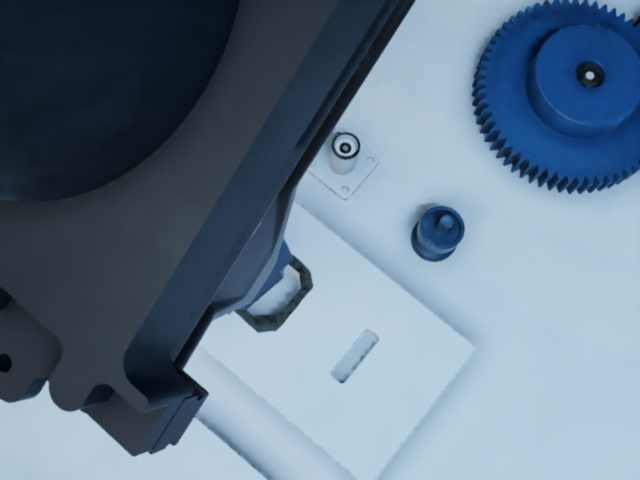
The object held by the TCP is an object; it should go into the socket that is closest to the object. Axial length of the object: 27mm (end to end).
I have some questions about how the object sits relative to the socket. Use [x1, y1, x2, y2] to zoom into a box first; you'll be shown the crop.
[190, 220, 330, 360]
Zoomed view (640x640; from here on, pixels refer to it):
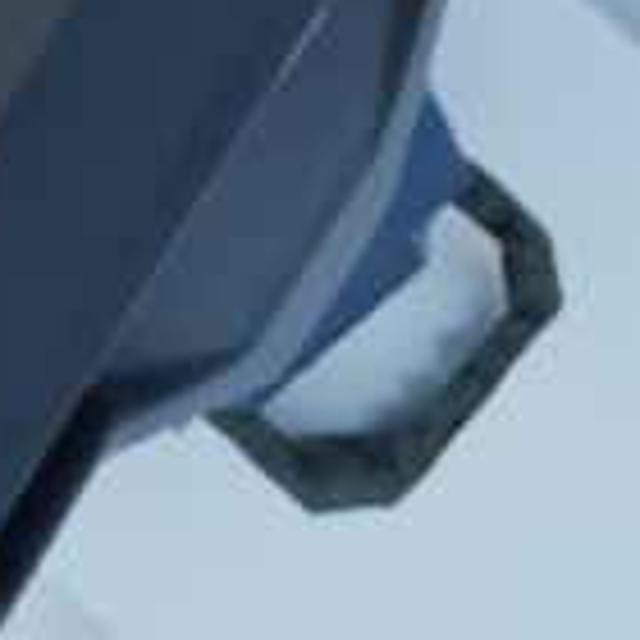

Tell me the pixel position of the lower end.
[298, 289]

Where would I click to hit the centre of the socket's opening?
[389, 333]

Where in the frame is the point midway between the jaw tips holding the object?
[218, 186]

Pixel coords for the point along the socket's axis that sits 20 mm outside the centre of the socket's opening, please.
[390, 269]

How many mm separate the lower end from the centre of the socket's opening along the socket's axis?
Hard to tell from nearly end-on: probably 5 to 31 mm. A side view would settle it.

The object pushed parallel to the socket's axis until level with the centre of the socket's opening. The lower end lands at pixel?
[305, 358]

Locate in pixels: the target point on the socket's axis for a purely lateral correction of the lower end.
[390, 261]

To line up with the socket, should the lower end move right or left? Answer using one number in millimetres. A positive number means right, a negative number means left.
5

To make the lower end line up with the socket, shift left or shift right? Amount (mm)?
right, 5 mm

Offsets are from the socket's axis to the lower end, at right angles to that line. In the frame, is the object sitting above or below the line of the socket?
Below

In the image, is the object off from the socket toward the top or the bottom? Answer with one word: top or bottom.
bottom

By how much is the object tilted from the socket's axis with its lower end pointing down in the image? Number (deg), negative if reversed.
6

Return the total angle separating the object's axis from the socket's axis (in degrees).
12 degrees
